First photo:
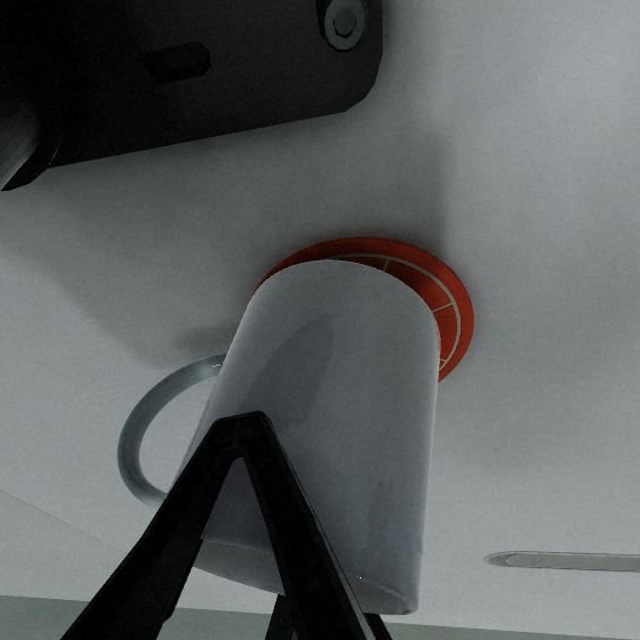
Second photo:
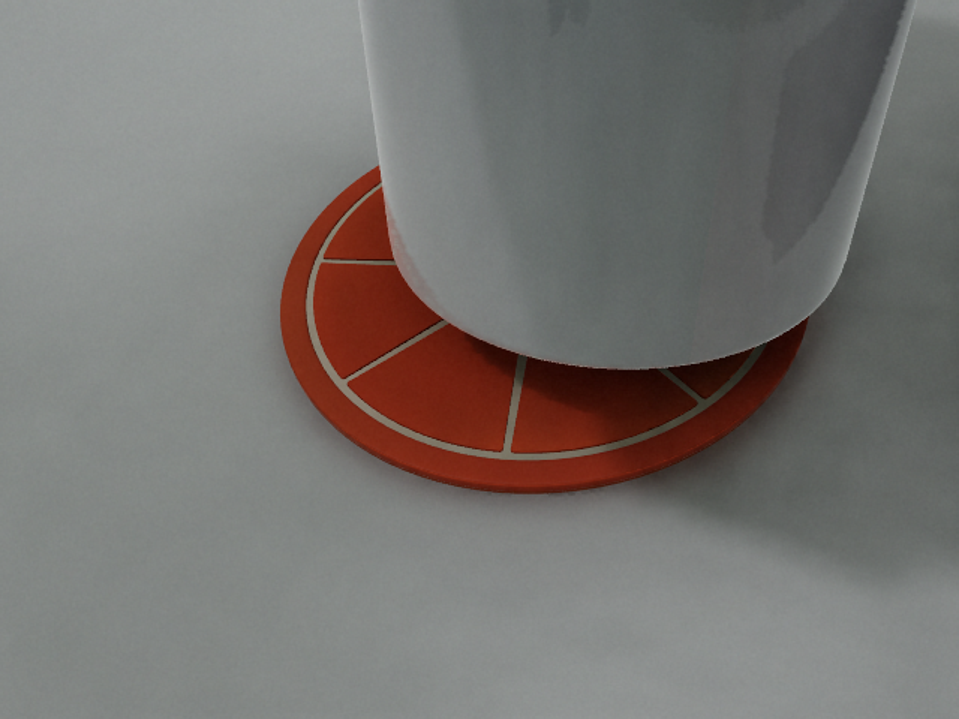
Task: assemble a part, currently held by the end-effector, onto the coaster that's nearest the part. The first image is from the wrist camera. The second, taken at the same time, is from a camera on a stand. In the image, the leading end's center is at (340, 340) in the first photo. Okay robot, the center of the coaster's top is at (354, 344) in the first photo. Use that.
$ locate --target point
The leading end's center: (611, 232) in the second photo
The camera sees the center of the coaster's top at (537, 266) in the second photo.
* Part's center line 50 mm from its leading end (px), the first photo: (313, 445)
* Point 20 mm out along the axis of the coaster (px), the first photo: (353, 379)
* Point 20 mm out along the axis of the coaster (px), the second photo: (530, 181)
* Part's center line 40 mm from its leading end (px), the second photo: (625, 6)
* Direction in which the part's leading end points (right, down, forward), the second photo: [0.04, 0.76, 0.64]
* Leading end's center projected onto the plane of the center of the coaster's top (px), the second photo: (611, 273)
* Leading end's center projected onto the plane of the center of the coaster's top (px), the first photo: (341, 322)
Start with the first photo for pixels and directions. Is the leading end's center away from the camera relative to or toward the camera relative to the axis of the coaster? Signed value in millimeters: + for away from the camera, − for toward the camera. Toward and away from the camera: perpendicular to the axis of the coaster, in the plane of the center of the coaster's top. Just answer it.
-12.7
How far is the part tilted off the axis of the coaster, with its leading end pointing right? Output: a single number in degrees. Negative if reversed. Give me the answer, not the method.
8.8
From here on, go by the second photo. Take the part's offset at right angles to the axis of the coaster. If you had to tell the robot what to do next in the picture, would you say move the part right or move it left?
I'd say move it left.
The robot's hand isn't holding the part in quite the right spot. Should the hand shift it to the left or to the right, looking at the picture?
It should shift it to the left.
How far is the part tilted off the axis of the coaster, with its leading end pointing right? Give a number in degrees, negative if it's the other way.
-3.5
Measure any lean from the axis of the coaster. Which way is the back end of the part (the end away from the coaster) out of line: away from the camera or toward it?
Away from the camera
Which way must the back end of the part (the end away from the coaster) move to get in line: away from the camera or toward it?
Toward it
